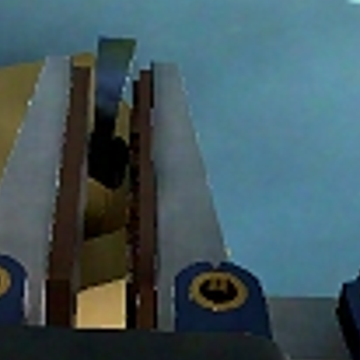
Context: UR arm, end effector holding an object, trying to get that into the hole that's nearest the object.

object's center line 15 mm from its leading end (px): [117, 104]
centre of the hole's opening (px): [91, 208]

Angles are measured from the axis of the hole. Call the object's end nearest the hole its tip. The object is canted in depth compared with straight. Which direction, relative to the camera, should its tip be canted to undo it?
Away from the camera

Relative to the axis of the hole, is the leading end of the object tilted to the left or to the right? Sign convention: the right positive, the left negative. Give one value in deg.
-1
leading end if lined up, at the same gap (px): [97, 169]
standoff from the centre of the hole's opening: 9 mm
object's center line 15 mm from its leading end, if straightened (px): [115, 107]
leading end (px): [105, 174]
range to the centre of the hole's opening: 17.7 cm
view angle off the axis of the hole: 45°
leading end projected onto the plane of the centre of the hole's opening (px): [99, 214]
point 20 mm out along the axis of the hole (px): [103, 123]

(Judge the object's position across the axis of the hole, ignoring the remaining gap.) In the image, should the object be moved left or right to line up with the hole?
Left
